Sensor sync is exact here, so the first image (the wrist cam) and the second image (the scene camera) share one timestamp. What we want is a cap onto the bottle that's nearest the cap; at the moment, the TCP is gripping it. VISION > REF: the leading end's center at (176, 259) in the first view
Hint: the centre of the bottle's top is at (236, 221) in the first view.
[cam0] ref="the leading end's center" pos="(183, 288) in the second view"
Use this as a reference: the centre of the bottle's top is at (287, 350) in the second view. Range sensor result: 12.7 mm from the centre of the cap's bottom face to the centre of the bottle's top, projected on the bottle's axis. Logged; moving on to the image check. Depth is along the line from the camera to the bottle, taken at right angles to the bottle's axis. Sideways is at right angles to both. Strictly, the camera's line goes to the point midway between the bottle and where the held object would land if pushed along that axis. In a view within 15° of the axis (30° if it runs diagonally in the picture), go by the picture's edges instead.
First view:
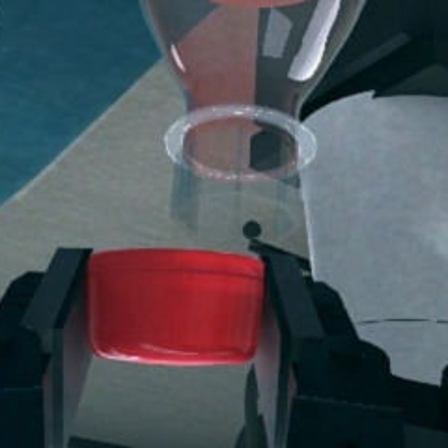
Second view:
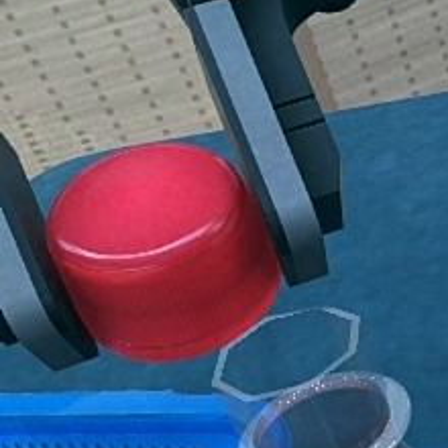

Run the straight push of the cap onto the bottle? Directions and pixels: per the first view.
Not yet. Tilt the cap's tail end 3° left and 15° towards the camera, pivoting on its leading end. Shift the cap 11 mm right and 9 mm away from the camera. Then guide it straight on.
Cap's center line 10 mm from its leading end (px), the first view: (174, 315)
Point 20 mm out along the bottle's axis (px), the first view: (230, 319)
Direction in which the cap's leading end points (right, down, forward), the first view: [0.03, -0.96, 0.27]
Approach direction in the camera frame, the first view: [0.08, -0.86, 0.51]
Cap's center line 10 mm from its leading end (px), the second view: (160, 240)
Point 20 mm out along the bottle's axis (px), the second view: (236, 242)
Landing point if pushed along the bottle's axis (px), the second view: (216, 351)
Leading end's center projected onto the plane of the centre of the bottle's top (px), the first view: (182, 197)
